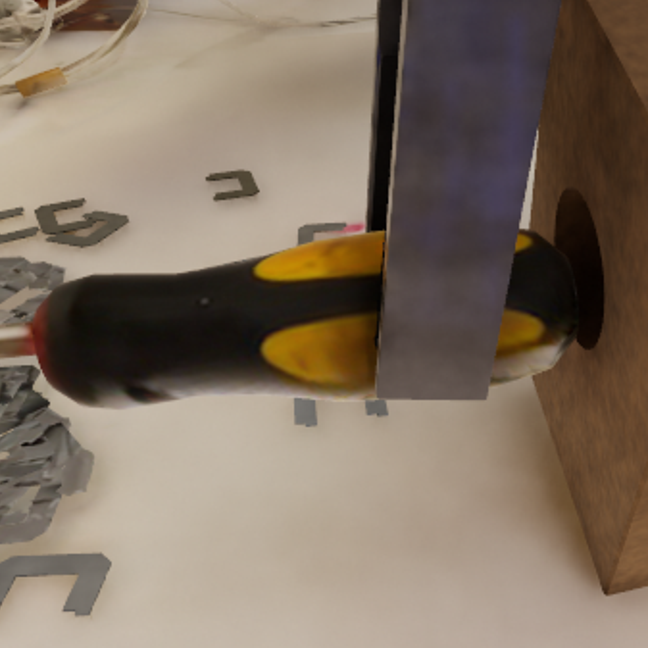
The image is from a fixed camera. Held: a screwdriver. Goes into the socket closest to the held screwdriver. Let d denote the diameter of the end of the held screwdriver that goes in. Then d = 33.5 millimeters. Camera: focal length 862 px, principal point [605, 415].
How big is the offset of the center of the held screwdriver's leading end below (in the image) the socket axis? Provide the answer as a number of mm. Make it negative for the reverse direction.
5.7
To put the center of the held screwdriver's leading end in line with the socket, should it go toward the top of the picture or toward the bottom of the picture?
up
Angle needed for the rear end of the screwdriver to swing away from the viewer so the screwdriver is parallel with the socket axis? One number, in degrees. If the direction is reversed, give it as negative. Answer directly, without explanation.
-5
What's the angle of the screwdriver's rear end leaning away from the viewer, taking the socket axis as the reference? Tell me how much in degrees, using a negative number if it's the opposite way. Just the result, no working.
5
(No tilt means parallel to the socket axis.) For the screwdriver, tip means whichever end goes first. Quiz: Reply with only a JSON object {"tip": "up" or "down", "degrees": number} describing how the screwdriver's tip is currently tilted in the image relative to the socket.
{"tip": "down", "degrees": 2}
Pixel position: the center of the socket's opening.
[577, 269]
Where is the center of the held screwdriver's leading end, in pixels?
[572, 297]
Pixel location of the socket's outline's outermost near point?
[602, 265]
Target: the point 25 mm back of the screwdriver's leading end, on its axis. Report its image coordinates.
[452, 309]
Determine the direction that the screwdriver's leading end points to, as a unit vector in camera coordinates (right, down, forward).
[0.97, -0.13, 0.22]
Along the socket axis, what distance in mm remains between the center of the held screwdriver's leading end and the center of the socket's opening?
2.4 mm
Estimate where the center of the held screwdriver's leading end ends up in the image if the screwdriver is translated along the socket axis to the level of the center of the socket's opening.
[583, 296]
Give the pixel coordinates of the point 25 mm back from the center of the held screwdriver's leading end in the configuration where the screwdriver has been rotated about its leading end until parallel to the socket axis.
[454, 313]
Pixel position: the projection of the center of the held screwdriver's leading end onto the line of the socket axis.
[566, 271]
